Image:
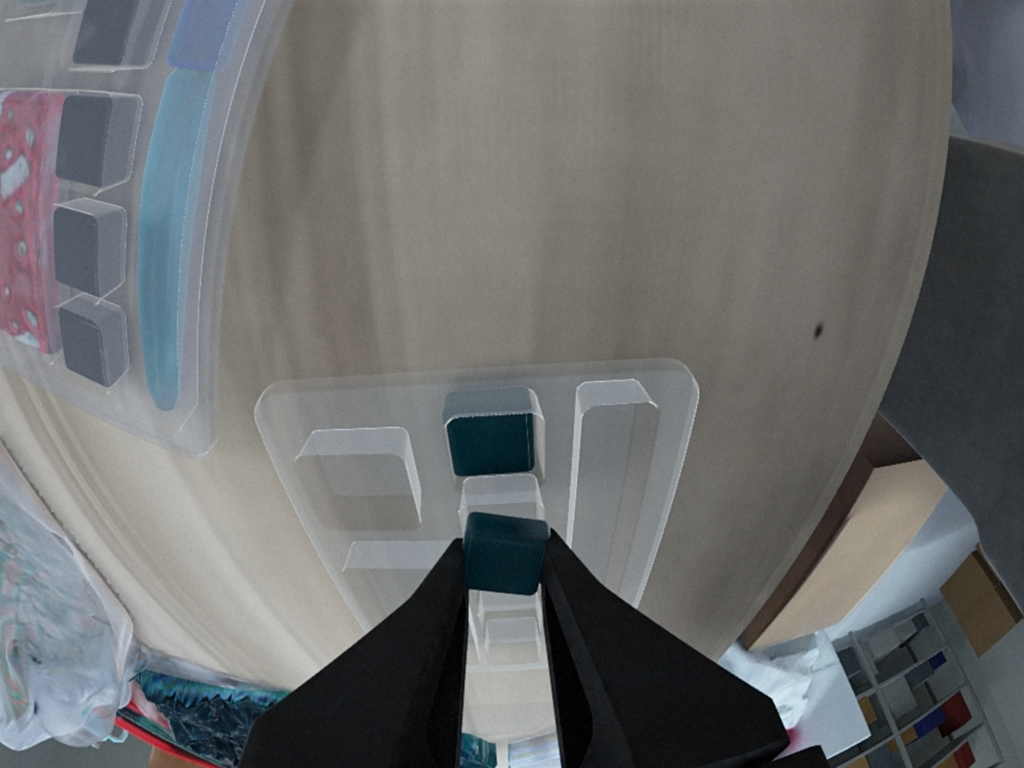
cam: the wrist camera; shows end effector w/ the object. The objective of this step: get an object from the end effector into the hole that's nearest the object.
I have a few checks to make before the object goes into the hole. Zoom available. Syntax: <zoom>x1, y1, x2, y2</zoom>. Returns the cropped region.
<zoom>440, 460, 600, 620</zoom>
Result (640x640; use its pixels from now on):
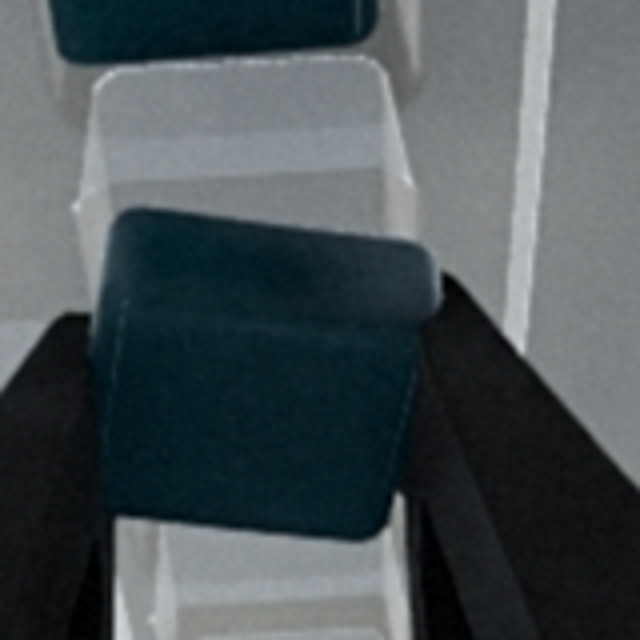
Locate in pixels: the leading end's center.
(253, 328)
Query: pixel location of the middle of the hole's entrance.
(252, 293)
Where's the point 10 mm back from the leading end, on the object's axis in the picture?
(250, 438)
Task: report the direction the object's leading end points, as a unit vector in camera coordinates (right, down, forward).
[0.00, -0.37, 0.93]
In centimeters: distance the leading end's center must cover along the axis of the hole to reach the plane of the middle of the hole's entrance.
0.5 cm
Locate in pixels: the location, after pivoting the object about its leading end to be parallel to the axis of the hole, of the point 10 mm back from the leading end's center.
(260, 455)
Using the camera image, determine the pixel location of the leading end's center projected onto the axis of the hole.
(255, 353)
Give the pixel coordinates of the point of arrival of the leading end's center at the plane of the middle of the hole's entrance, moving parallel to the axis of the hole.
(250, 268)
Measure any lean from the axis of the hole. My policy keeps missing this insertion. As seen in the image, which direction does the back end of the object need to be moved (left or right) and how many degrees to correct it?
Right, 3 degrees
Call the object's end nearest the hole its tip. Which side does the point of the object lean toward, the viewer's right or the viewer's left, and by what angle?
The viewer's right, 3°
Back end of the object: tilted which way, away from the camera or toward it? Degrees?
Toward the camera, 10°
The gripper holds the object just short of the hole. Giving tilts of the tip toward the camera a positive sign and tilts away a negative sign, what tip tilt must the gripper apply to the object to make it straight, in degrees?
+10°
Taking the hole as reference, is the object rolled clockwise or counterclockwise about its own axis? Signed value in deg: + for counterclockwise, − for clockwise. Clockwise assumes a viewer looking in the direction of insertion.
-11
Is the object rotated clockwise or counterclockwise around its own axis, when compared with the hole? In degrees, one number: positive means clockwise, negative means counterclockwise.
+11
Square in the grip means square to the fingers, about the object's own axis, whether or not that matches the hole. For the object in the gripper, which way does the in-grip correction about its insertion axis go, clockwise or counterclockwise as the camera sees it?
counterclockwise
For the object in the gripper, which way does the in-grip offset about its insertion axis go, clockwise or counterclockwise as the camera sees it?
clockwise
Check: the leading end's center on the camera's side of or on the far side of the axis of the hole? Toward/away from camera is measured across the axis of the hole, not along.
camera's side
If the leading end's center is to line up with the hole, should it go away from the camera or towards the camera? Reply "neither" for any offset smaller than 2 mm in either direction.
away
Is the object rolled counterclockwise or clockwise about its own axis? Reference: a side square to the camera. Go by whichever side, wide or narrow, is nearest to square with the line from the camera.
clockwise
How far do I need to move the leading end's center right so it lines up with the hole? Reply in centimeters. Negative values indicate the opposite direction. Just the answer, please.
0.0
